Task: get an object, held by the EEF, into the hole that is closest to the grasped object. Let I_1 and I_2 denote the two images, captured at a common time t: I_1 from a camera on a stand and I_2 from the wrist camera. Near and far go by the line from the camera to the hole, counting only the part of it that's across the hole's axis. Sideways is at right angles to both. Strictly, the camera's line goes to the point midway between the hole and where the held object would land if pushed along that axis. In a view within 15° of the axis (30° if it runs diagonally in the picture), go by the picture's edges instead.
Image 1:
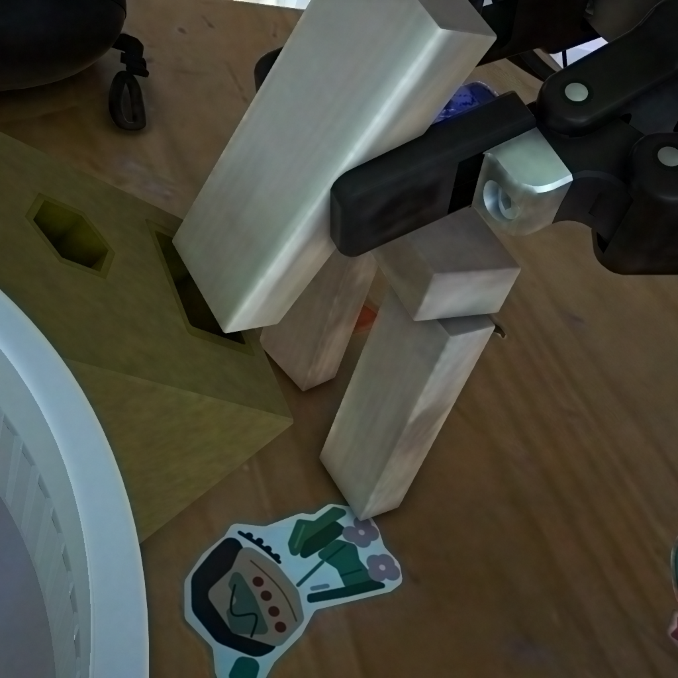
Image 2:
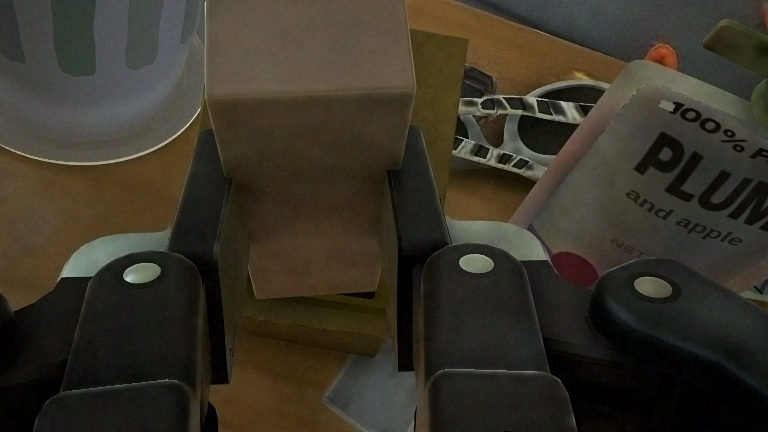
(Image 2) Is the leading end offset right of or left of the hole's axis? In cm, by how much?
Left, 0.30 cm

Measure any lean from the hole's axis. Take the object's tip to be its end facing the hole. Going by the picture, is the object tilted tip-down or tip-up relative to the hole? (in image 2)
tip-down

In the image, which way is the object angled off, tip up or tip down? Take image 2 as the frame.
Tip down

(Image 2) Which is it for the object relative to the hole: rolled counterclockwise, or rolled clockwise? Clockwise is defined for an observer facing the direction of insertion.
Counterclockwise

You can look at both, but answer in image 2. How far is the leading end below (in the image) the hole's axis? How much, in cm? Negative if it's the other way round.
0.05

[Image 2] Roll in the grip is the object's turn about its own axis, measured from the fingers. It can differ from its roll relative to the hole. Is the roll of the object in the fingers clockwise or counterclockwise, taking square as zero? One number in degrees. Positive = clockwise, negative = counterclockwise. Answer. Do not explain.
-2.5
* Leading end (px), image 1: (224,283)
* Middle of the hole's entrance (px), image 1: (200,287)
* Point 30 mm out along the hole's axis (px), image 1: (299,196)
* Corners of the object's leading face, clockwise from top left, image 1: (169,241), (225,236), (278,324), (223,335)
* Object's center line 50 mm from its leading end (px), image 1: (343,104)
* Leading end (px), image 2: (314,262)
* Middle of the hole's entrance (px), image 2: (329,260)
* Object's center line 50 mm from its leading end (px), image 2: (311,144)
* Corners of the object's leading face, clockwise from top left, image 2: (253,233), (371,226), (377,292), (255,300)
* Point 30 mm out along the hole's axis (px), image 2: (332,261)
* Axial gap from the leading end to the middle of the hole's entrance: 0.54 cm
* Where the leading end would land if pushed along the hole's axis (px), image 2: (314,262)
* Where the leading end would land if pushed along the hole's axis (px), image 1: (207,298)

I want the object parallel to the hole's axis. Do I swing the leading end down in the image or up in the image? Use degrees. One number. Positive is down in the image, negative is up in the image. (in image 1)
-10.7

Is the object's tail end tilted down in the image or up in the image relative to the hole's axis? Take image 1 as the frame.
Up

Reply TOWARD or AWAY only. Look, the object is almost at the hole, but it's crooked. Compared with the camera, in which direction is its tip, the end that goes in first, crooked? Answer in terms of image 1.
AWAY

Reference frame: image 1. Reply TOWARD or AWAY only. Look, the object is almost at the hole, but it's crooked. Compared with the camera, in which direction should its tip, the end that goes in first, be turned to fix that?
TOWARD
